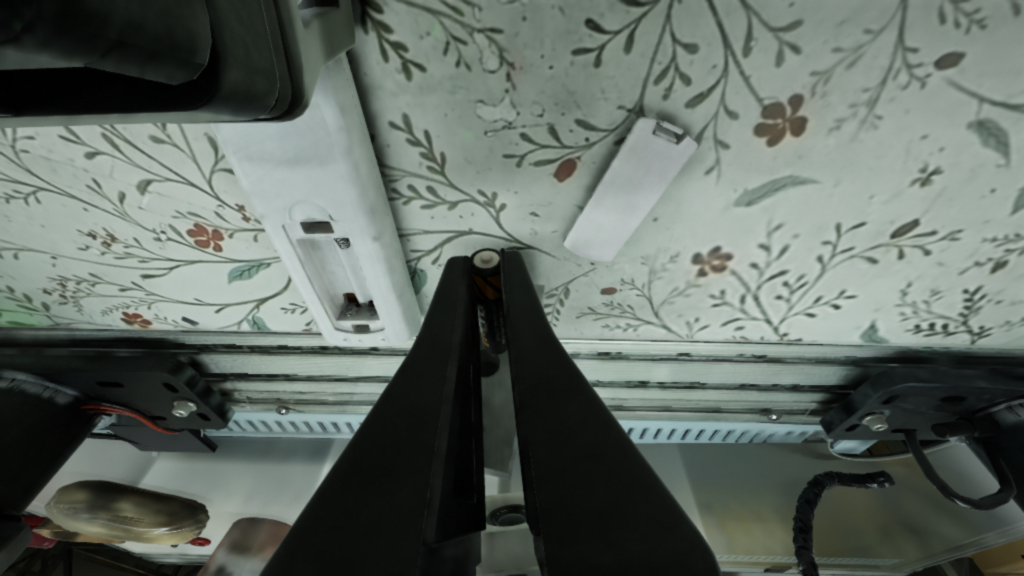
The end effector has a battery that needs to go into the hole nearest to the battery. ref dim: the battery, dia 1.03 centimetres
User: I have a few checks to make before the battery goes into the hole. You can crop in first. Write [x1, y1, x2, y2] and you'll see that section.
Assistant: [420, 250, 570, 400]
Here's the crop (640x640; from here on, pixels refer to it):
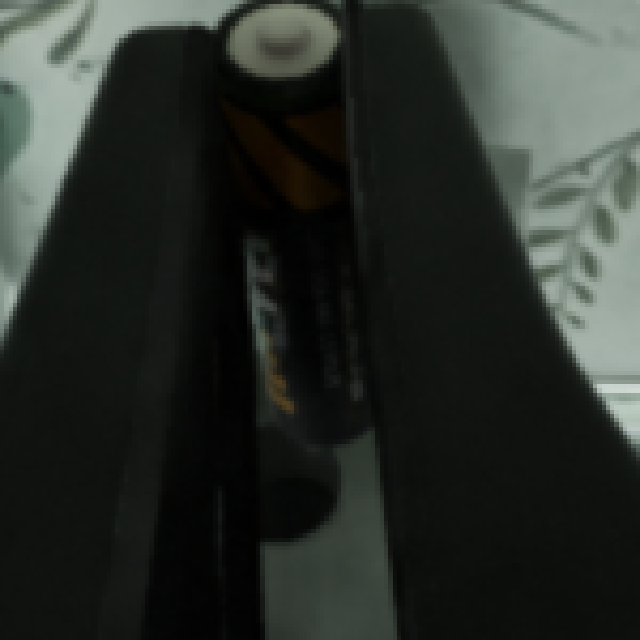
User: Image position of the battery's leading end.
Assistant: (328, 401)
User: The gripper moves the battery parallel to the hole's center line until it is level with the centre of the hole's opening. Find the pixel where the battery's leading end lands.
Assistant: (335, 443)
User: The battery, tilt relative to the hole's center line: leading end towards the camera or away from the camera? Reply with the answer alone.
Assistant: Towards
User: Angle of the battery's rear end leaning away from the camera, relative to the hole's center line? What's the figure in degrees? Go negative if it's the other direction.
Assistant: 8.4
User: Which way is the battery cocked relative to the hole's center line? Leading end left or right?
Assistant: Left
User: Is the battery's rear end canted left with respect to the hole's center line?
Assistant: No
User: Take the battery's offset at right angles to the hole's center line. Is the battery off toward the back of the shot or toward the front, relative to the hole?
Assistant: Toward the back
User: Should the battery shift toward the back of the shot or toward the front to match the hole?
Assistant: Toward the front
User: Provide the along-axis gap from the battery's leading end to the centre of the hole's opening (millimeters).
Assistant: 9.2 mm
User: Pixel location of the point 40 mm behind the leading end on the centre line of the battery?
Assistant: (287, 73)
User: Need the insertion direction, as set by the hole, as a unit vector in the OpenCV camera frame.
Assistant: [0.04, 0.55, 0.83]
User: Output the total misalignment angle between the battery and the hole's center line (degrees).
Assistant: 8.5 deg
